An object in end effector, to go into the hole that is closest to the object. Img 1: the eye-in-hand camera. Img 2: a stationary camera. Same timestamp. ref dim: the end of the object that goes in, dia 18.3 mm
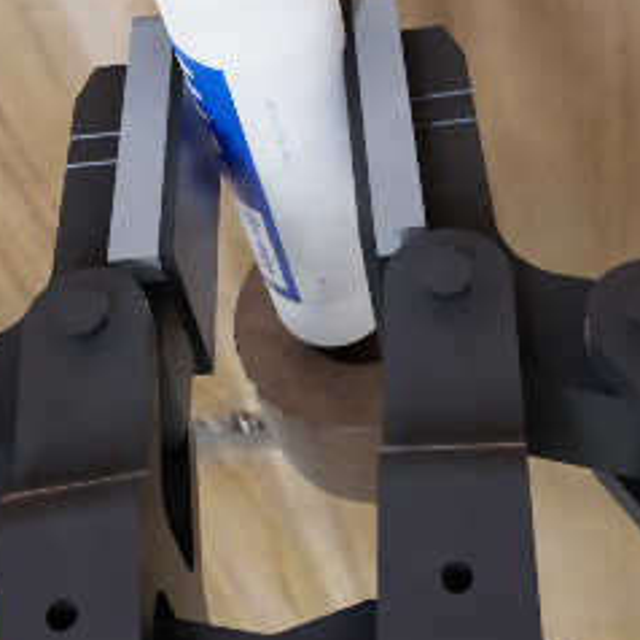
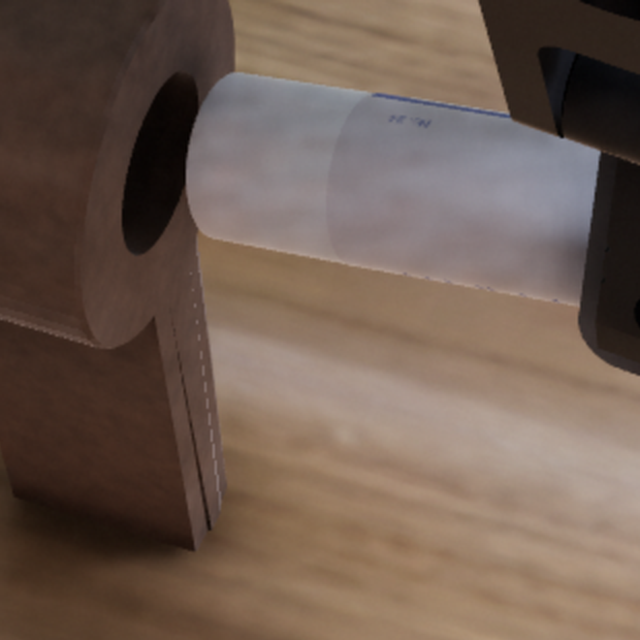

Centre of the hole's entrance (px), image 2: (160, 163)
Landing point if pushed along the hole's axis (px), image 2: (174, 141)
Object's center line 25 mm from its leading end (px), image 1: (312, 220)
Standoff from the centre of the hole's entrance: 5.9 mm
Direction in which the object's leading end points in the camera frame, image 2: [-0.93, -0.18, 0.33]
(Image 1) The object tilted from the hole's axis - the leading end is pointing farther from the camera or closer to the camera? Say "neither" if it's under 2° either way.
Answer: Farther
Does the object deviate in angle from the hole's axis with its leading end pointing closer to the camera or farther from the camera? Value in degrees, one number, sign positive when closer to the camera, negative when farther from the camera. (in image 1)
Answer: -11.1
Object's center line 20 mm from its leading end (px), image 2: (392, 184)
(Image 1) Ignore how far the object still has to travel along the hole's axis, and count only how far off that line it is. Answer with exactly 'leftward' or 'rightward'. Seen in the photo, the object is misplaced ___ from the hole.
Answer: leftward
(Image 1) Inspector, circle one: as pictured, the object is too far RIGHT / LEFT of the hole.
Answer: Left
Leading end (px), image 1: (332, 290)
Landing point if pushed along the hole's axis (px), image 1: (339, 311)
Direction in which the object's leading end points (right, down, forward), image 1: [0.12, 0.54, 0.83]
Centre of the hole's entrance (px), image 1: (362, 305)
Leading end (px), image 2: (224, 155)
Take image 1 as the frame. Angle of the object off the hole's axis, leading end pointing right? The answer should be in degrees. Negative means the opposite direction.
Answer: -1.3
